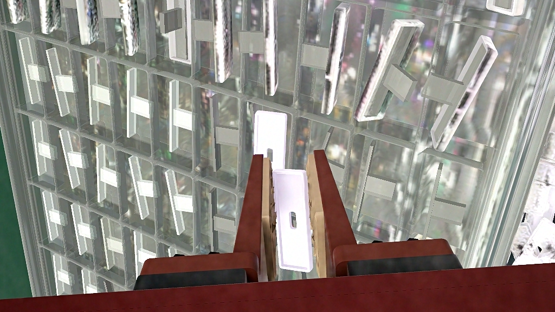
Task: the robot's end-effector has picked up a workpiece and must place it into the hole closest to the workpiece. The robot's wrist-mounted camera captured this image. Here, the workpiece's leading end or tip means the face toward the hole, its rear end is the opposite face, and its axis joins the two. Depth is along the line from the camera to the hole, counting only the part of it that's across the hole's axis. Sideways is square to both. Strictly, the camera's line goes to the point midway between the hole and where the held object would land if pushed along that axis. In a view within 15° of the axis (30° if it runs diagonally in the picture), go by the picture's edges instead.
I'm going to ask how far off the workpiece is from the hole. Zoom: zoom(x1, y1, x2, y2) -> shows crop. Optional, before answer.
zoom(210, 10, 470, 270)
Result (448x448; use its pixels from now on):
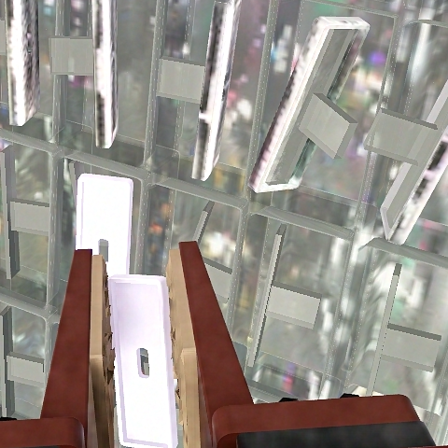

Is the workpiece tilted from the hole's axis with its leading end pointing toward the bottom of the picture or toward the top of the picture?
Down

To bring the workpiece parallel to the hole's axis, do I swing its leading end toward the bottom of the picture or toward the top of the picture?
Up

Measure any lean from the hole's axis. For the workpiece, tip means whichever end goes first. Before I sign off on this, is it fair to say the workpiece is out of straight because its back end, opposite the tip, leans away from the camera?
No

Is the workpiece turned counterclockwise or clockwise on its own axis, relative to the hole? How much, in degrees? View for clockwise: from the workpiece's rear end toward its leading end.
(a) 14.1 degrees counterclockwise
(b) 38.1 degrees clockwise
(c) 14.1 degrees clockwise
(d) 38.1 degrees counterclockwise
a

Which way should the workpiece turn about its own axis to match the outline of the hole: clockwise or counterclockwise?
Clockwise

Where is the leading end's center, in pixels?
(146, 360)

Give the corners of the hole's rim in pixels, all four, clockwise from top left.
(148, 182), (240, 209), (217, 375), (134, 344)

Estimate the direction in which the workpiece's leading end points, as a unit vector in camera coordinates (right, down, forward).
[0.44, -0.24, 0.86]

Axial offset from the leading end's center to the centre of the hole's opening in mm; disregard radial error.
22.1 mm

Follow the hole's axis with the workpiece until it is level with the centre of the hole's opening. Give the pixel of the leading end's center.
(194, 312)

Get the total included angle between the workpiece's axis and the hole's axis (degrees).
10.3 degrees
